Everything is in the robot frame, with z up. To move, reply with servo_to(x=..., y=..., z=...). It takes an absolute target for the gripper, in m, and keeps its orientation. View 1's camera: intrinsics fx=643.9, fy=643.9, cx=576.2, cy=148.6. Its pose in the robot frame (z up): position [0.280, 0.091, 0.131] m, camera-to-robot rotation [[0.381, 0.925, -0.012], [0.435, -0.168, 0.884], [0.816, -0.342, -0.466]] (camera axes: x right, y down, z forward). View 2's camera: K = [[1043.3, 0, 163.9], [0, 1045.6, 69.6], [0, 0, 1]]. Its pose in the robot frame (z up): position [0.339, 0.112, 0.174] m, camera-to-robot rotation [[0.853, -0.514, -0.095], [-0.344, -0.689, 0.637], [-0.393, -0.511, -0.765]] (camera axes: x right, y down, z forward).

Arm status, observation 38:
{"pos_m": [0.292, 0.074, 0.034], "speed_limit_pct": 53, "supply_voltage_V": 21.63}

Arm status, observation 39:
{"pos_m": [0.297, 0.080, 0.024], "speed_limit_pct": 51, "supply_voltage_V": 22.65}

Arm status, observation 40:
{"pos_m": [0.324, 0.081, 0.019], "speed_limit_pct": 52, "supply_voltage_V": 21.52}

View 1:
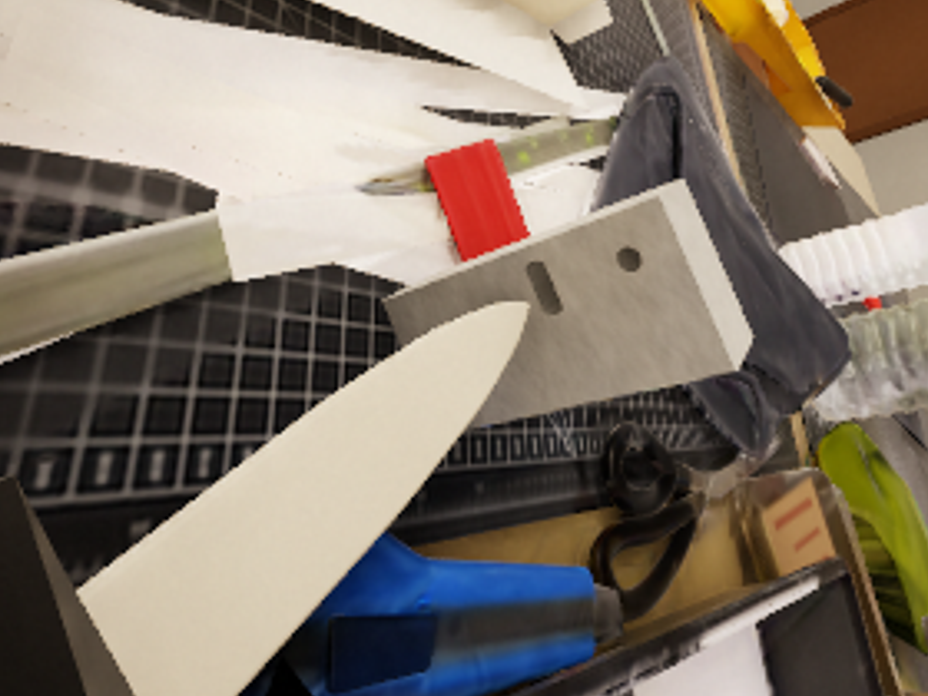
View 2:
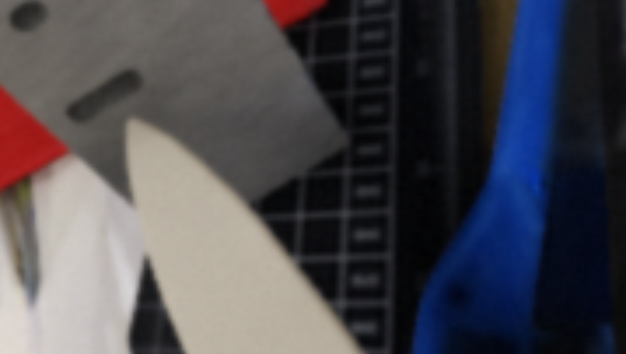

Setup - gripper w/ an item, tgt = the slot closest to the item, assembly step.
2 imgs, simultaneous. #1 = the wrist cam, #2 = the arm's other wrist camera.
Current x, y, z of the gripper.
[0.324, 0.081, 0.019]
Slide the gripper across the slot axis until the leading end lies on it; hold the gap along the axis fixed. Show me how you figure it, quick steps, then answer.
Now at [0.324, 0.081, 0.019]
Move by [-0.002, 0.000, 0.005]
x: 0.324 - 0.002 = 0.322
y: 0.081 + 0.000 = 0.081
z: 0.019 + 0.005 = 0.024
Answer: servo_to(x=0.322, y=0.081, z=0.024)
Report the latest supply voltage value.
21.52 V
